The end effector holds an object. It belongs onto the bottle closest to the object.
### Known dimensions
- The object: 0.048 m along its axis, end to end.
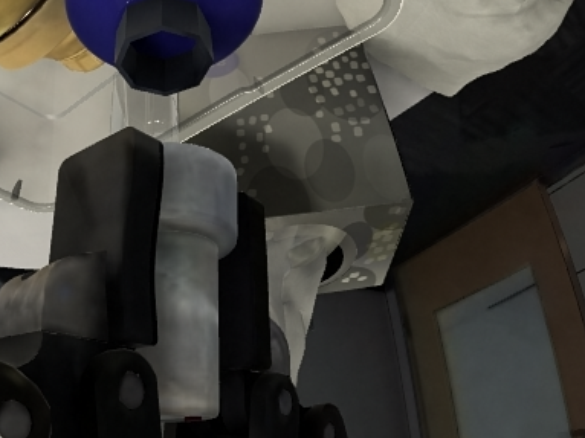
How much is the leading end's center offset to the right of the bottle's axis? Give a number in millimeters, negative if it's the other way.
0.2

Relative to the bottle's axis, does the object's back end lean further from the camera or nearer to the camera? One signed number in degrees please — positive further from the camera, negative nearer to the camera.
4

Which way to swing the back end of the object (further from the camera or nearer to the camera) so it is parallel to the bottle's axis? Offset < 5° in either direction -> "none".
none

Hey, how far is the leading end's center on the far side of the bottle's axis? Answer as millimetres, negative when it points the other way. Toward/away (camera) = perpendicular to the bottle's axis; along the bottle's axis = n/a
5.0

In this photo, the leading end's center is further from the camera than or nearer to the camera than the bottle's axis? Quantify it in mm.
further, 5.0 mm

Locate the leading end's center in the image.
[168, 178]

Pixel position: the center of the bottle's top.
[163, 63]

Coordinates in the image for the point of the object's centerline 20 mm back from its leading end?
[169, 271]

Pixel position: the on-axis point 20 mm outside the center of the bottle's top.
[165, 130]

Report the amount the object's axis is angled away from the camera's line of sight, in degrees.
60°

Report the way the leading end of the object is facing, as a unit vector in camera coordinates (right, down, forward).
[-0.03, -0.90, 0.44]

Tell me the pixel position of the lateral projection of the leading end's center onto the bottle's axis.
[166, 164]

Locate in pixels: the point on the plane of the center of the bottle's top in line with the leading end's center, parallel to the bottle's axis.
[165, 78]
